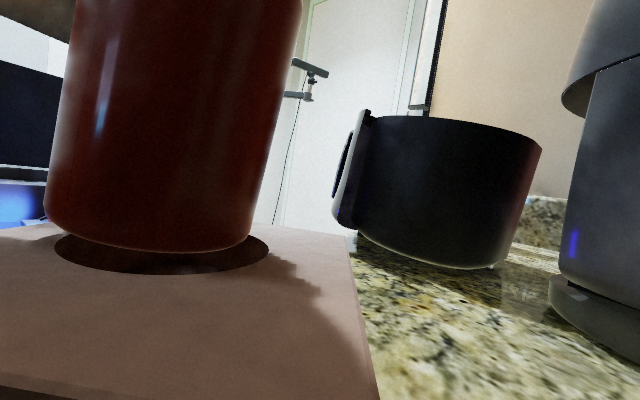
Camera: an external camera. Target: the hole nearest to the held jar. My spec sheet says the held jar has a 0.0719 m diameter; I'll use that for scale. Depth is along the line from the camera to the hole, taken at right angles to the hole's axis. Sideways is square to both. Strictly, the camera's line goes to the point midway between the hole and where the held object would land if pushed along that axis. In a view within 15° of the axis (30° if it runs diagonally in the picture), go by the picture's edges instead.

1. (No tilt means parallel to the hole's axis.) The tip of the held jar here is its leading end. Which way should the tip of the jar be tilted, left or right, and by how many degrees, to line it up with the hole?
Right, 5 degrees
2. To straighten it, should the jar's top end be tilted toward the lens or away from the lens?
Away from the lens, 5 degrees.
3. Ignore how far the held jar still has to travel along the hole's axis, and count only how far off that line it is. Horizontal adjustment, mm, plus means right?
6.9 mm
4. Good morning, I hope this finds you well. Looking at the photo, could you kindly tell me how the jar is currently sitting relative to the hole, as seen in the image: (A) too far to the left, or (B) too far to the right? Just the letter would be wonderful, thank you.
A
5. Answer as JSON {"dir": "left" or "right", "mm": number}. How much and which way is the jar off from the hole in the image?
{"dir": "left", "mm": 6.9}
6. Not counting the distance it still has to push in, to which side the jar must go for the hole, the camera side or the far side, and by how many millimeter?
To the camera side, 5.2 mm.
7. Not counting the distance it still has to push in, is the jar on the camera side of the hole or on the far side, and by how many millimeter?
On the far side, 5.2 mm.
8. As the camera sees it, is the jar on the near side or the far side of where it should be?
the far side
